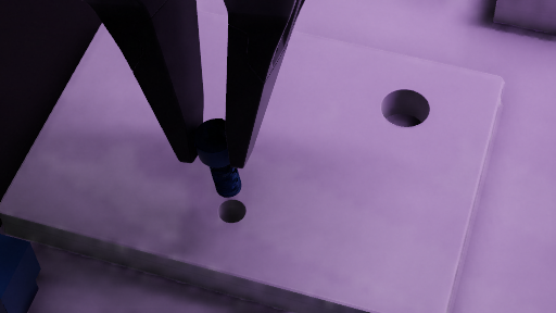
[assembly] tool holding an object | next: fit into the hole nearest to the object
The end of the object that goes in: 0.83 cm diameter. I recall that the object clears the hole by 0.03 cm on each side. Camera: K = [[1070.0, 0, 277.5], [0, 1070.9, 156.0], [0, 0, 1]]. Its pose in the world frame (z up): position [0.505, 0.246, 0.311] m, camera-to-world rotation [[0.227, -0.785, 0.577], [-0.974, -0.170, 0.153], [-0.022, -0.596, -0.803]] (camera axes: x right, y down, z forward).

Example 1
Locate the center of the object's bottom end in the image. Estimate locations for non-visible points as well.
(229, 187)

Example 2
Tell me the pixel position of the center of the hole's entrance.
(231, 211)

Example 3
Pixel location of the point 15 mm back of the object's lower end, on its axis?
(221, 161)

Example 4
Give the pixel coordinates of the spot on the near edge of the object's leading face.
(230, 198)

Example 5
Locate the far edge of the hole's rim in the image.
(230, 199)

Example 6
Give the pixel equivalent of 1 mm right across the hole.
3.1

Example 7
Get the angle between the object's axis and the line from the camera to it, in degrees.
34.0

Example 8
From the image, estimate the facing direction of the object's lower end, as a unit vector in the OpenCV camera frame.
[0.11, 0.56, 0.82]

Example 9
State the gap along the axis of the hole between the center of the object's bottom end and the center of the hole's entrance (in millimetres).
13

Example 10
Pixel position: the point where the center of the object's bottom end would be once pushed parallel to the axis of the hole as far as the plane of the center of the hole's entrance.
(231, 210)

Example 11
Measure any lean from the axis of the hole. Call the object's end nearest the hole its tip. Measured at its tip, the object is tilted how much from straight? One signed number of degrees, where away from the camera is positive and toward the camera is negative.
+1.5°

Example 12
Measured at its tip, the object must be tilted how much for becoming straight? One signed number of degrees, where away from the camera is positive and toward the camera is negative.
-1.5°

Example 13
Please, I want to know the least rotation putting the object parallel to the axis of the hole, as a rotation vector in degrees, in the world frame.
[5, 3, 0]

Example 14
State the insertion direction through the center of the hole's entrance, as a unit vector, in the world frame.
[0.00, 0.00, -1.00]

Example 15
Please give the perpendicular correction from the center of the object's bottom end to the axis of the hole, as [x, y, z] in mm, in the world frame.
[0.0, -0.1, 0.0]

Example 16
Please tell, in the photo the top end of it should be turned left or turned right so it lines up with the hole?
right

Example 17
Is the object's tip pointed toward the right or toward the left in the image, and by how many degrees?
Toward the right, 5.4°

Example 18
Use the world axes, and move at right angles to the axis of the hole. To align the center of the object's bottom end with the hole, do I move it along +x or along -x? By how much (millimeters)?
0 mm

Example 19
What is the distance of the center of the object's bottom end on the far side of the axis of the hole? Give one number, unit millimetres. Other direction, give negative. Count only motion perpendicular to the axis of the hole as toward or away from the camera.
0

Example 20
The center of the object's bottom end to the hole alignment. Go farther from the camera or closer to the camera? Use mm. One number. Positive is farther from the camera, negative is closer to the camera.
0
